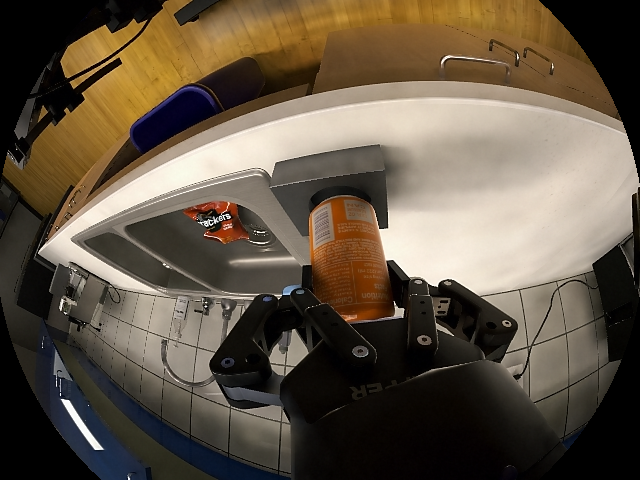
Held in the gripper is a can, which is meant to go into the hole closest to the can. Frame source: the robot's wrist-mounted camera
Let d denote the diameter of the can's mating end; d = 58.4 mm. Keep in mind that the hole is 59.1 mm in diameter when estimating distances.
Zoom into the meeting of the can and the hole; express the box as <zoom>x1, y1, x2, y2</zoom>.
<zoom>240, 130, 450, 340</zoom>
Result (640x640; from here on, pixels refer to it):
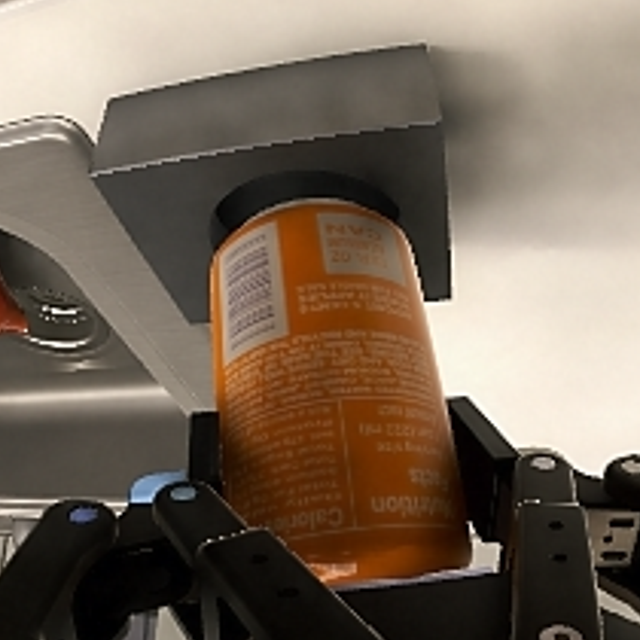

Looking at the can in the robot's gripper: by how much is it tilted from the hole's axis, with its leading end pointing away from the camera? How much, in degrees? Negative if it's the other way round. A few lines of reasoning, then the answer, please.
Leading end at (309, 251)
50 mm back along its center line: (329, 407)
If it were straight, that would be at (307, 409)
The difference has a component of 0.8 px toward the camera
At about 1.56 px/mm, that's 0.8 / 1.56 = 0.5 mm
Its back end leans asin(0.5 / 50) = 1° that way, so its leading end points away from the camera
Answer: 1

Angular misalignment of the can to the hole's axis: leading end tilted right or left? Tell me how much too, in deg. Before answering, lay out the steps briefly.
Leading end at (309, 251)
50 mm back along its center line: (329, 407)
If it were straight, that would be at (307, 409)
The difference has a component of 22.5 px right
At about 3.9 px/mm, that's 22.5 / 3.9 = 5.8 mm
Its back end leans asin(5.8 / 50) = 7° that way, so its leading end points left
Answer: 7 degrees left

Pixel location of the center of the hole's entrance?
(307, 237)

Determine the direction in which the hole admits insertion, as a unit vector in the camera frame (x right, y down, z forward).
[0.06, -0.87, 0.49]

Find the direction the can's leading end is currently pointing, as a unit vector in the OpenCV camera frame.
[-0.06, -0.86, 0.51]

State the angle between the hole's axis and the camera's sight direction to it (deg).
52

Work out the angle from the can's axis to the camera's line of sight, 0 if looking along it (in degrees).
53

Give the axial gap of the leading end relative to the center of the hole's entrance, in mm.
5.4

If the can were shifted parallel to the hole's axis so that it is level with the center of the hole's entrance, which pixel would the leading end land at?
(309, 237)
